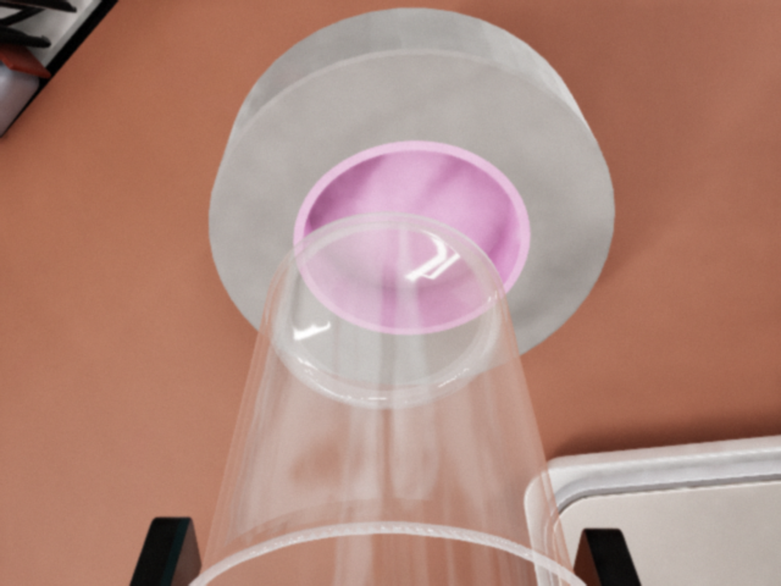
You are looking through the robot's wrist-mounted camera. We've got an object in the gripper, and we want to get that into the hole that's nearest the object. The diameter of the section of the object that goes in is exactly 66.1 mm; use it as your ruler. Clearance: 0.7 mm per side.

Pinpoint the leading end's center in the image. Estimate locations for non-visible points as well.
(386, 312)
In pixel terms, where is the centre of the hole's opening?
(412, 248)
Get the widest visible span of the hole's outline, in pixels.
218 px
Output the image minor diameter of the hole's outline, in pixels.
177 px
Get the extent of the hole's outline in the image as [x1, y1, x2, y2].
[303, 150, 520, 328]
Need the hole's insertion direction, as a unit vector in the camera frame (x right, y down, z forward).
[-0.02, -0.63, 0.77]
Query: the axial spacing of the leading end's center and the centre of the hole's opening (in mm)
29.5 mm
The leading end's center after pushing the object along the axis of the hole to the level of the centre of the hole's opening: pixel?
(384, 250)
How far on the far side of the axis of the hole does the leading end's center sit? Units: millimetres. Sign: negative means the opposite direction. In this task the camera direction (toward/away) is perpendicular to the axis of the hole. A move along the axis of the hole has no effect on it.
0.2
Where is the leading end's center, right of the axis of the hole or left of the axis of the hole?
left
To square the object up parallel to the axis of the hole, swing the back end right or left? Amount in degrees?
right, 1°
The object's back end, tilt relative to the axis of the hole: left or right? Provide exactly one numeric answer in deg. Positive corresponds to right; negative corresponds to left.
-1
